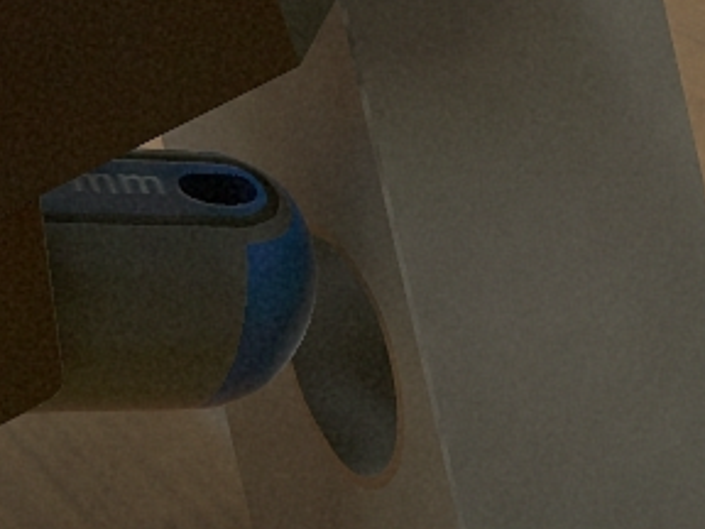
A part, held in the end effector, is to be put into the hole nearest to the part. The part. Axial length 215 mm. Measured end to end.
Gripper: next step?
Swing the part's tail end 14° down in the image and 9° away from the camera, pivoting on its leading end. Shift the part 0.0116 m down in the image and 0.0053 m away from the camera. Then push it straight in.
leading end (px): [293, 281]
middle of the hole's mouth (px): [337, 356]
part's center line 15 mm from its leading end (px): [194, 279]
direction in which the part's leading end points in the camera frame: [0.83, 0.05, 0.56]
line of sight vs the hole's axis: 68°
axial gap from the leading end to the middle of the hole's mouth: 0.0053 m
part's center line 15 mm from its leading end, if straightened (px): [191, 308]
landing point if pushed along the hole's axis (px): [328, 271]
